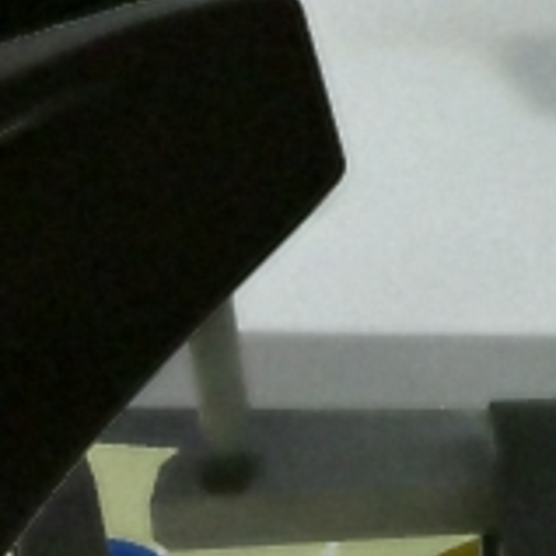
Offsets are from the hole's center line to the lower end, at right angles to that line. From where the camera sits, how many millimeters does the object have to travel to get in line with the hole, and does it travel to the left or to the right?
1 mm, to the left
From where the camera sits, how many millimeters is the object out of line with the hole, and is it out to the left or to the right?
1 mm, to the right
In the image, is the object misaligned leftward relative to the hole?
No
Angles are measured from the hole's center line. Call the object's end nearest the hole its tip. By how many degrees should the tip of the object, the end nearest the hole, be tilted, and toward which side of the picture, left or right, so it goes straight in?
5° to the left
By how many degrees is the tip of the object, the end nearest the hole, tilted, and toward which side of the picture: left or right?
5° to the right
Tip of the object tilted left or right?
Right
